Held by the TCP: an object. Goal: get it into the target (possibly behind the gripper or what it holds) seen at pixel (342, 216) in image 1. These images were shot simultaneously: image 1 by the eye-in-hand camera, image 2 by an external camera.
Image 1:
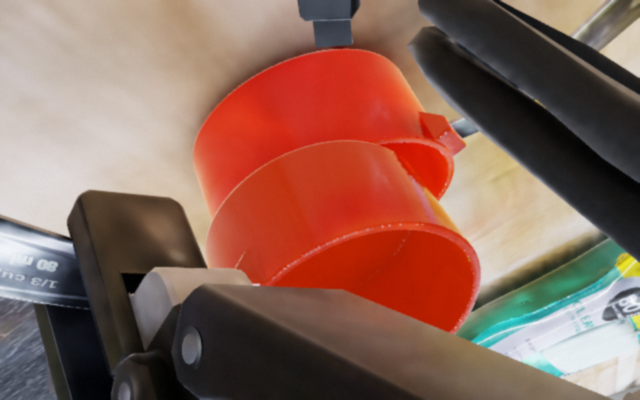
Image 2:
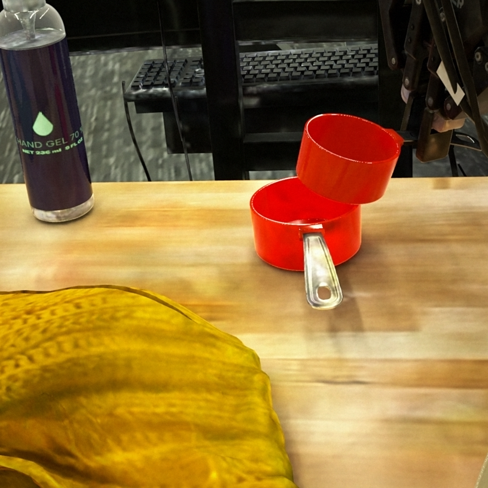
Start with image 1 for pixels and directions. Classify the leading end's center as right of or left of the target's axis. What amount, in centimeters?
left, 0.82 cm
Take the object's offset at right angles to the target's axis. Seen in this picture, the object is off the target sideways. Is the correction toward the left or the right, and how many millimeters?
Toward the right, 8.2 mm
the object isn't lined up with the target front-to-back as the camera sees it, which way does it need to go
back, away from the camera
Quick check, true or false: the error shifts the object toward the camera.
True
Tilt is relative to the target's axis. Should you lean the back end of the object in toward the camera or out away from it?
away
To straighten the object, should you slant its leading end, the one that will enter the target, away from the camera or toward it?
toward
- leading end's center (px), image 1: (315, 228)
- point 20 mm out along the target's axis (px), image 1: (369, 274)
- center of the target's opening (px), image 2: (305, 199)
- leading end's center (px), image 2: (340, 180)
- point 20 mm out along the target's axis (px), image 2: (303, 171)
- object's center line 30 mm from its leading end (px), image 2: (351, 140)
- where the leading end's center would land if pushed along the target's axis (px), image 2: (341, 194)
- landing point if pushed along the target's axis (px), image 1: (300, 196)
